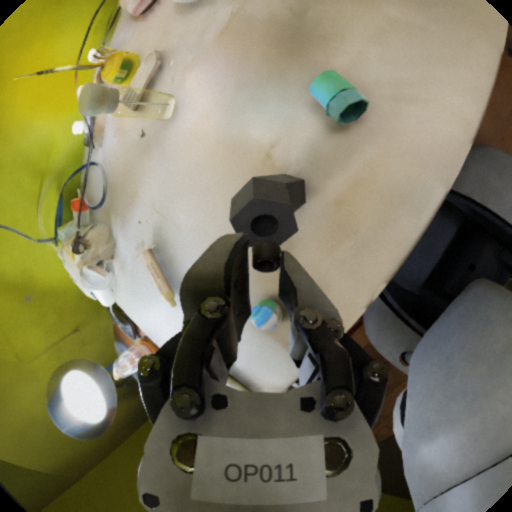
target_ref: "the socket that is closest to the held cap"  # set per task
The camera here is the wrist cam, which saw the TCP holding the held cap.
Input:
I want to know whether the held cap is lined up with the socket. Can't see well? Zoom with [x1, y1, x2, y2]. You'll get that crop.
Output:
[200, 190, 300, 290]
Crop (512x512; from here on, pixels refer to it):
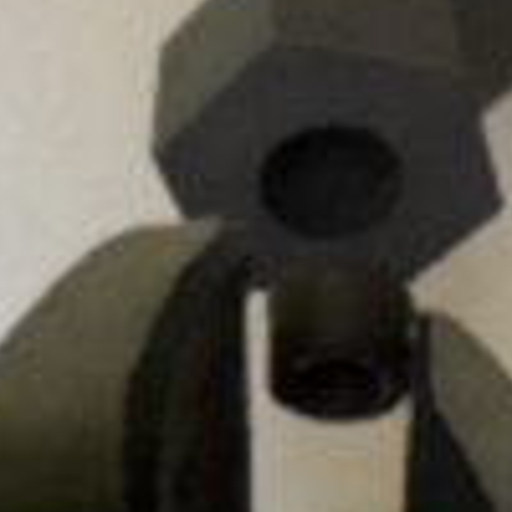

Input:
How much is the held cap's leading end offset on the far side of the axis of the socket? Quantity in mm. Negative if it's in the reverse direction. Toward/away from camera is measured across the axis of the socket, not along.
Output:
5.0

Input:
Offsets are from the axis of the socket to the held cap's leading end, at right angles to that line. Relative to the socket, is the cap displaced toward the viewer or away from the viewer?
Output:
Away from the viewer
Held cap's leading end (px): (339, 304)
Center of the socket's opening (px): (332, 184)
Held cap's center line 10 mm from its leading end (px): (337, 378)
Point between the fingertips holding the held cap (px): (339, 318)
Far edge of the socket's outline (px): (337, 240)
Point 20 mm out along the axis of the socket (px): (343, 304)
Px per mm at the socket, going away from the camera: 6.7
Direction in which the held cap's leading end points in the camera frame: [0.05, -0.80, 0.60]
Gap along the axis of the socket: 14.8 mm
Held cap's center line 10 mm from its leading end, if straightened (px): (345, 371)
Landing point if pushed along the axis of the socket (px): (331, 218)
